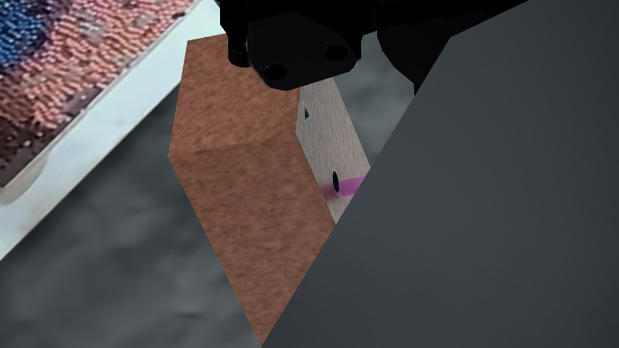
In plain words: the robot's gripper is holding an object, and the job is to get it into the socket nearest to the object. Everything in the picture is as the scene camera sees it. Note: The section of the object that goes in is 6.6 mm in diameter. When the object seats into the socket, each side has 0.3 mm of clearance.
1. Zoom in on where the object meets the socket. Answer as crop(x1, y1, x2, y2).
crop(300, 140, 400, 240)
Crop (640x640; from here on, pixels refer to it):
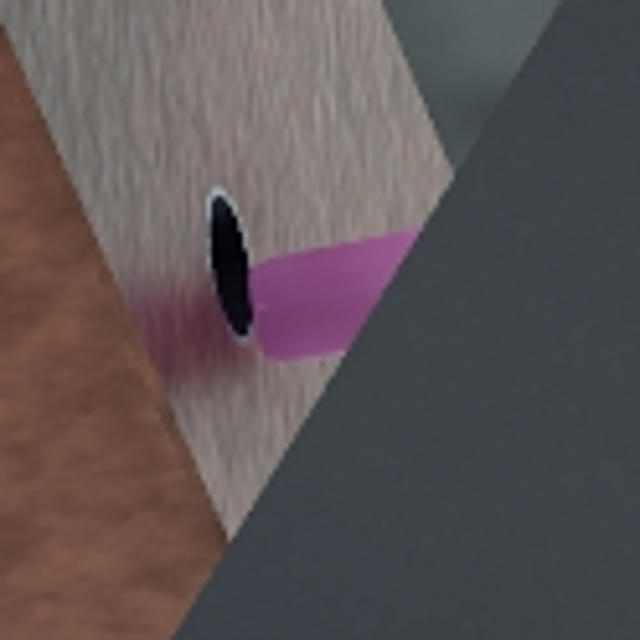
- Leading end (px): (260, 314)
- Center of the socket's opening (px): (230, 266)
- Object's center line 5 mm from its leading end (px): (358, 296)
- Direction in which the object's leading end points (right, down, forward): [-0.97, 0.18, 0.18]
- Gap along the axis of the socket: 0.8 mm
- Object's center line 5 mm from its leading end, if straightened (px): (356, 297)
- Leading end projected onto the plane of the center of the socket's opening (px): (244, 316)
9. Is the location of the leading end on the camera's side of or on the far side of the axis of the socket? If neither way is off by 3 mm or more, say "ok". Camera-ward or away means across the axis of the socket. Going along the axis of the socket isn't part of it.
ok
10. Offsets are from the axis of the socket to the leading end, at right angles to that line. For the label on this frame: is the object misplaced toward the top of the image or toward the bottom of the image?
Bottom
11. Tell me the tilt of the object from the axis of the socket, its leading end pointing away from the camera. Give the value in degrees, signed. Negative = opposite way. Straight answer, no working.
-5
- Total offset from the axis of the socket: 2.8 mm
